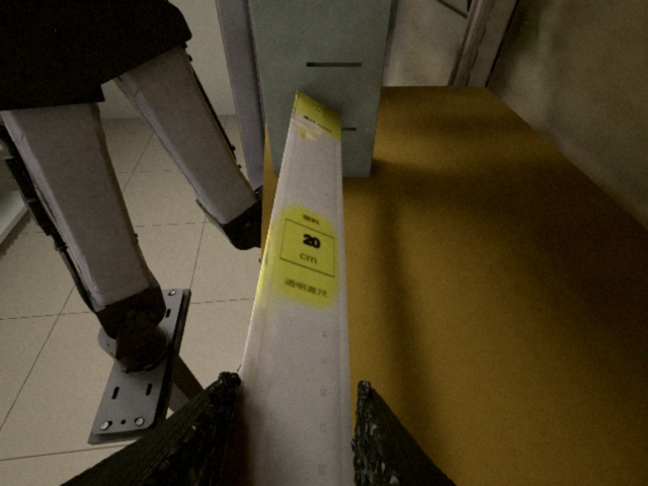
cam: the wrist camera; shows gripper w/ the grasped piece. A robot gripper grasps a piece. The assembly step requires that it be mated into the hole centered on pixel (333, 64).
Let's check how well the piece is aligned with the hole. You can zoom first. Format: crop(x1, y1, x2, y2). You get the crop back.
crop(200, 20, 420, 240)
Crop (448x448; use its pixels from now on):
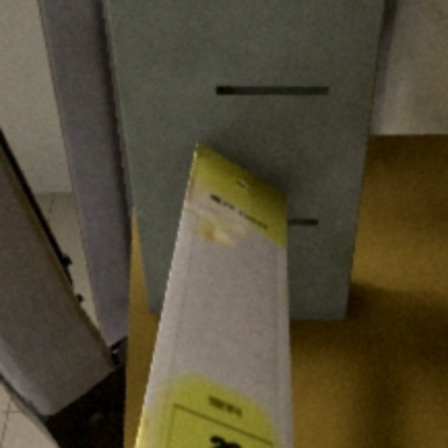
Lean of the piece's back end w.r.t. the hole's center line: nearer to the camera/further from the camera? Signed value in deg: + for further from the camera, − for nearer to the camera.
+0.4
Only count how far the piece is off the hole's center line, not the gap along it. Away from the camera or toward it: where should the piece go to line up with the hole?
Toward it
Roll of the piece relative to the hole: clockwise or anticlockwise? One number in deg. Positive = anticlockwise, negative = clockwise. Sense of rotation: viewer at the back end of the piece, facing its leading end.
-30.9
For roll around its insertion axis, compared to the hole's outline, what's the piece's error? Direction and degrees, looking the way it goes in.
Clockwise 30.9°
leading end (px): (242, 170)
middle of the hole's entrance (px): (272, 90)
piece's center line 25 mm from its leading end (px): (240, 202)
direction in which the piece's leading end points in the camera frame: [0.02, -0.73, 0.68]
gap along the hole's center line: 3 mm
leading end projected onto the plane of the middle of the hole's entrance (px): (243, 167)
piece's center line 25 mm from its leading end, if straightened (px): (241, 201)
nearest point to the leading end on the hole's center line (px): (272, 93)
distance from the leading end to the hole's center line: 28 mm
